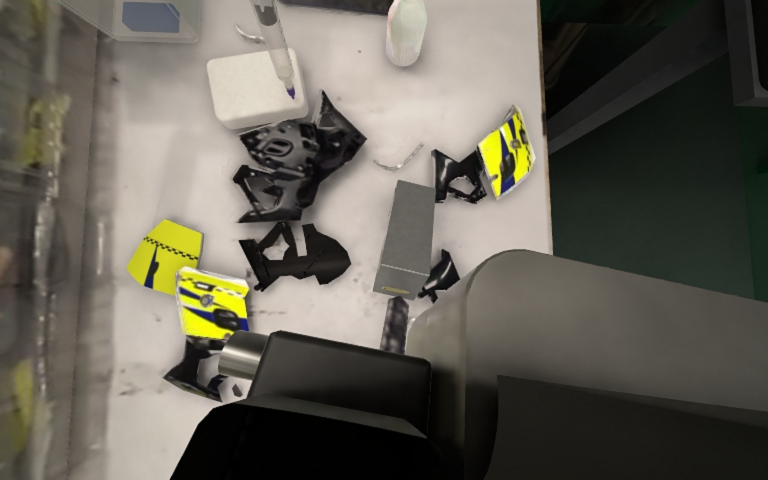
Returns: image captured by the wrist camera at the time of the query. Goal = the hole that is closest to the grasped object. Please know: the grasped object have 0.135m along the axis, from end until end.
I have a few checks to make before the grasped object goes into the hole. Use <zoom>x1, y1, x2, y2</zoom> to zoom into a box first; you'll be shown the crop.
<zoom>350, 270, 450, 370</zoom>
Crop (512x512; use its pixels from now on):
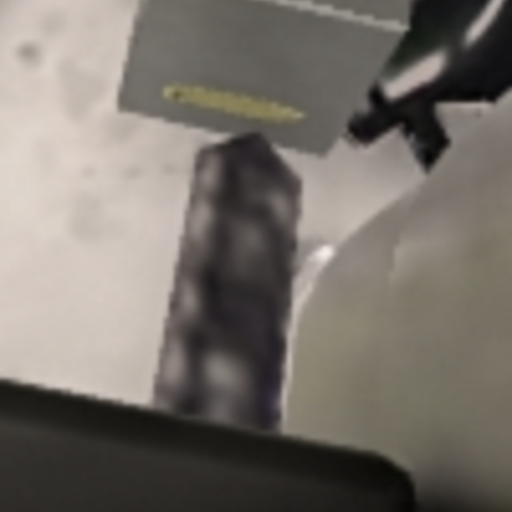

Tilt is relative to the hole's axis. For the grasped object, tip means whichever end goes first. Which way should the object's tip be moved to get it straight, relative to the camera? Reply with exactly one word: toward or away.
away

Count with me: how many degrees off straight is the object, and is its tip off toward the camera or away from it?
4.4 degrees, toward the camera.
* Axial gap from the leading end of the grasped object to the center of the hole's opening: 3 mm
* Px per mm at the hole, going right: 9.3
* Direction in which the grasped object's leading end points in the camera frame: [0.15, -0.83, 0.54]
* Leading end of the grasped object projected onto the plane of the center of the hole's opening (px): (254, 106)
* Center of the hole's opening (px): (234, 103)

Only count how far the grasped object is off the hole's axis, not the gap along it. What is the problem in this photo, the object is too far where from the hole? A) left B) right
B

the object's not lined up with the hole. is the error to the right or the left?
to the right

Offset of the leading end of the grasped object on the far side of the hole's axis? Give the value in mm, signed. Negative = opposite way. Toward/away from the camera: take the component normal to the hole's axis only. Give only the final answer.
0

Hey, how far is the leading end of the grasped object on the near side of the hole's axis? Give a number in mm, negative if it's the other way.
0
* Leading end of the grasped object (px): (250, 130)

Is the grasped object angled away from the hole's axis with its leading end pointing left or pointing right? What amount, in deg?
Left, 0.8°
